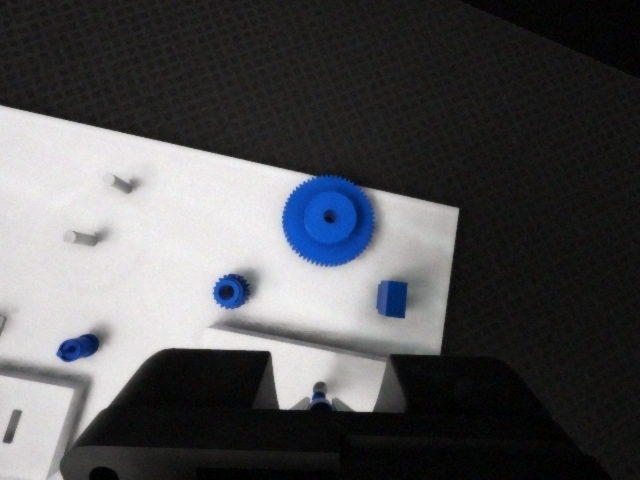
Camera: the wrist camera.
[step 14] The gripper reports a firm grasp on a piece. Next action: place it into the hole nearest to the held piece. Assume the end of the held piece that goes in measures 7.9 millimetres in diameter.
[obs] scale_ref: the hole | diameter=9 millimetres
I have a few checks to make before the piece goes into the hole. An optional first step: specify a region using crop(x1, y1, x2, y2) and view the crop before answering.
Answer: crop(270, 350, 370, 450)
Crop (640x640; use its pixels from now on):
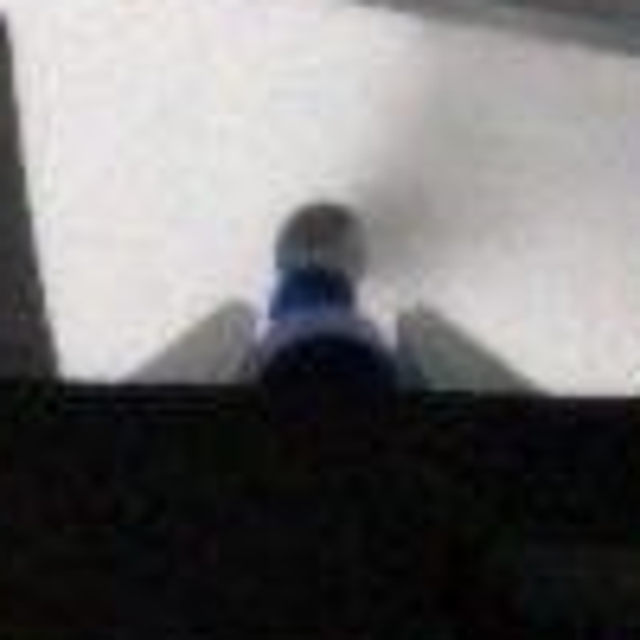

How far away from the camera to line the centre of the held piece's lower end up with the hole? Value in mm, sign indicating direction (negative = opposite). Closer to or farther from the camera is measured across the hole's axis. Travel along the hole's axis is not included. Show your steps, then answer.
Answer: Leading end at (312, 312), hole at (323, 253)
Gap along the axis ≈ 7.3 mm
Pushed straight in, it lands at (306, 280)
Its miss has a component of 22.2 px further from the camera
Scale that way ≈ 11.31 px/mm
Offset = 22.2 / 11.31 = 2.0 mm
Answer: -2.0

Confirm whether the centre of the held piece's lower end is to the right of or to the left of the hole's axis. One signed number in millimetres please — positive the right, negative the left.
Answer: -2.1

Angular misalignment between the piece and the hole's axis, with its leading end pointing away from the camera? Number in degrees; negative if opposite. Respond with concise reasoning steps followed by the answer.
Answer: If it were straight, the piece would be seen about 21° from end-on
It's seen about 15° from end-on
Its back end leans 21 - 15 = 6° nearer to the camera, so its leading end points further from the camera
Answer: 6

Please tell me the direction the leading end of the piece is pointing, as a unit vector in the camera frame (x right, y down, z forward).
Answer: [-0.05, 0.24, 0.97]

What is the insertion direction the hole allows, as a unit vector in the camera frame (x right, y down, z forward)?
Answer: [-0.08, 0.14, 0.99]

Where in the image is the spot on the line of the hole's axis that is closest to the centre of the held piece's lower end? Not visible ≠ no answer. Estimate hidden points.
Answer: (330, 284)

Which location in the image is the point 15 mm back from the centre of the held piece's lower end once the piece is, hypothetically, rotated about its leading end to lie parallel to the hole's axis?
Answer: (325, 387)
